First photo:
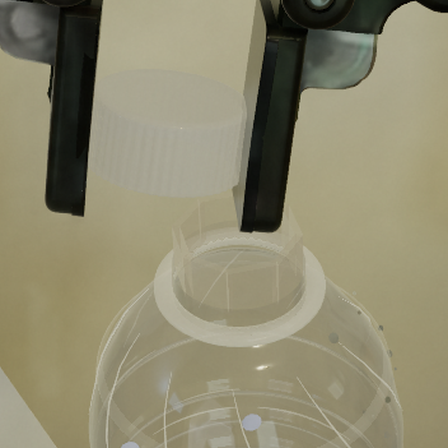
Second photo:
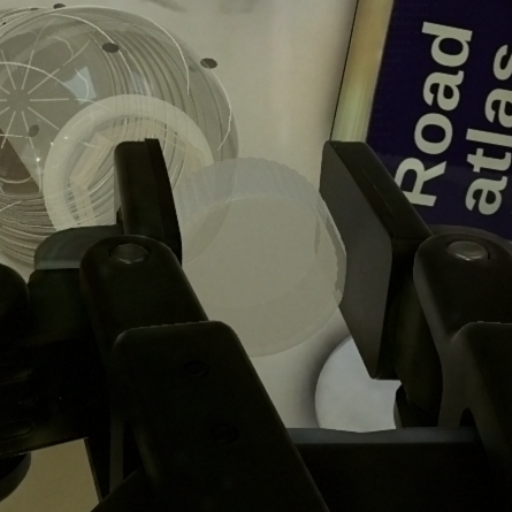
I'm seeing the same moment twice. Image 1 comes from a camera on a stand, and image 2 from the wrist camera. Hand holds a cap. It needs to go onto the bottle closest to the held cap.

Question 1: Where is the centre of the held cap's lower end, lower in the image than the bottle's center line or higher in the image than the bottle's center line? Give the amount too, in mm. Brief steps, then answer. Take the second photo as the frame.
Leading end at x=241, y=239, bottle at x=147, y=194
Gap along the axis ≈ 11.4 mm
Pushed straight on, it lands at x=219, y=224
Its miss has a component of 33.1 px down in the image
Scale that way ≈ 5.74 px/mm
Offset = 33.1 / 5.74 = 5.8 mm
Answer: 5.8 mm lower
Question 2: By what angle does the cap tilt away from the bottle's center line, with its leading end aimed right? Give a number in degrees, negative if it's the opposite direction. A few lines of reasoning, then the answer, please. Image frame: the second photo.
Leading end at x=241, y=239
10 mm back along its center line: x=251, y=269
If it were straight, that would be at x=262, y=253
The difference has a component of 10.5 px left
At about 6.22 px/mm, that's 10.5 / 6.22 = 1.7 mm
Its tail end leans asin(1.7 / 10) = 10° that way, so its leading end points right
Answer: +10
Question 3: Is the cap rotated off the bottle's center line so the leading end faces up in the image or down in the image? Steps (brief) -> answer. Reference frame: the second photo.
Leading end at x=241, y=239
10 mm back along its center line: x=251, y=269
If it were straight, that would be at x=262, y=253
The difference has a component of 15.9 px down in the image
At about 6.38 px/mm, that's 15.9 / 6.38 = 2.5 mm
Its tail end leans asin(2.5 / 10) = 14° that way, so its leading end points up in the image
Answer: up
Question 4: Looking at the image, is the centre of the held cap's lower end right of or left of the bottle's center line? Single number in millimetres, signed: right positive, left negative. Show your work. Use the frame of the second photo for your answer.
Leading end at x=241, y=239, bottle at x=147, y=194
Gap along the axis ≈ 11.4 mm
Pushed straight on, it lands at x=219, y=224
Its miss has a component of 73.0 px right
Scale that way ≈ 5.64 px/mm
Offset = 73.0 / 5.64 = 12.9 mm
Answer: +12.9
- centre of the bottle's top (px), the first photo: x=237, y=230
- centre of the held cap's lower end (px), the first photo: x=162, y=164
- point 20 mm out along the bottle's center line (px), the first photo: x=233, y=142
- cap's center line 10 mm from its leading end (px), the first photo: x=169, y=112
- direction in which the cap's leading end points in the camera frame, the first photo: [-0.10, 0.93, 0.37]
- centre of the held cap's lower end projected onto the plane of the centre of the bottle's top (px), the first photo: x=166, y=212
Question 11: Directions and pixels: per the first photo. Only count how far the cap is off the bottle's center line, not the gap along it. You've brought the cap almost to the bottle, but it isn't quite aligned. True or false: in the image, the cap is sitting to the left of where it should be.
True
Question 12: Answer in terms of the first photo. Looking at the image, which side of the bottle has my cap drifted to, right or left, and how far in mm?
Left, 12.7 mm
